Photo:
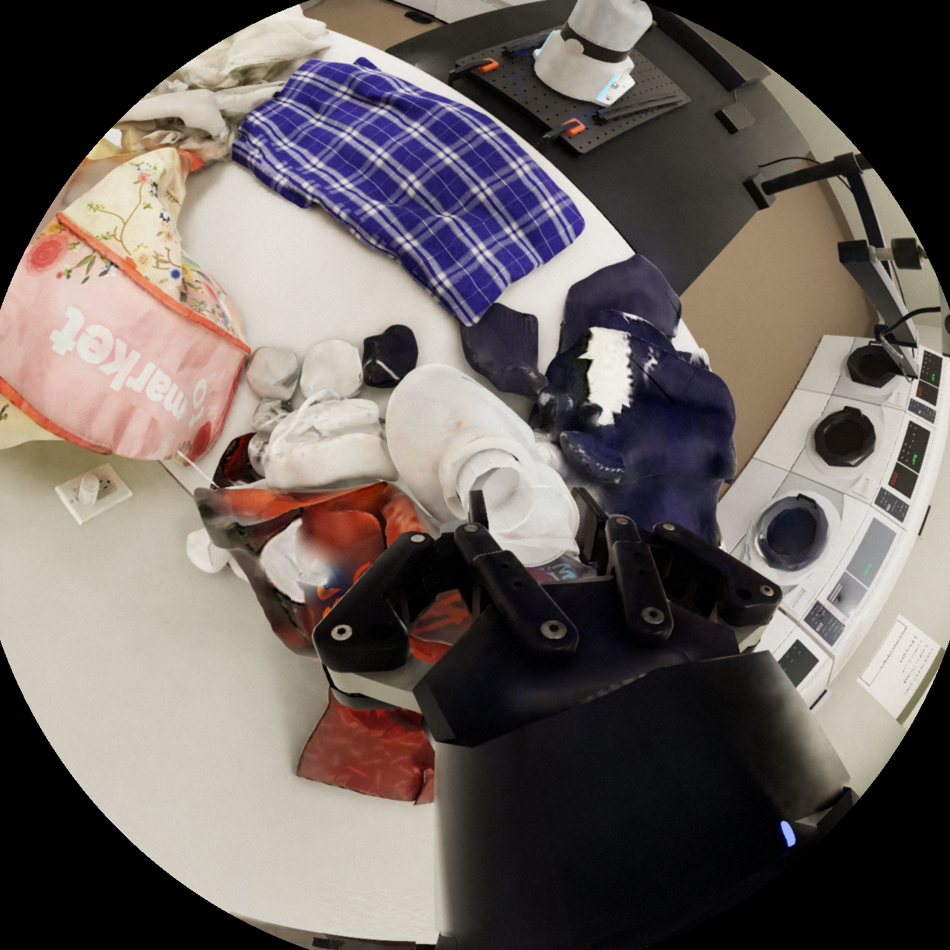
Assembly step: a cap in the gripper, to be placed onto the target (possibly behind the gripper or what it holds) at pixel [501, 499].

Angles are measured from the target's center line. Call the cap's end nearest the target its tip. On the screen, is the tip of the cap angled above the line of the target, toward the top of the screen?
Yes
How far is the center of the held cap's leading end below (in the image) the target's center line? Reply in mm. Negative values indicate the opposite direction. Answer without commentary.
-0.7
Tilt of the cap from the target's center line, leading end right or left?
Right
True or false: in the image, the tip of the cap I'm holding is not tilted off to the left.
True
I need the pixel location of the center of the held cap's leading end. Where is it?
(523, 503)
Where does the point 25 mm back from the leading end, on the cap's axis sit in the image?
(533, 527)
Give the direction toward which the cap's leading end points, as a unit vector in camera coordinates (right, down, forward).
[-0.04, -0.36, 0.93]
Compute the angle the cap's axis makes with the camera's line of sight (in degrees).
28 degrees
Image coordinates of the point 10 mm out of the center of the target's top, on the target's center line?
(505, 506)
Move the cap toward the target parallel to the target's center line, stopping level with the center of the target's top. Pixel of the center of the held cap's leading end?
(519, 497)
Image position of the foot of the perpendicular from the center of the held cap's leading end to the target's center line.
(504, 505)
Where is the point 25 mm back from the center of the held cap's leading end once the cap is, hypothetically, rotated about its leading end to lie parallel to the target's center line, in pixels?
(539, 523)
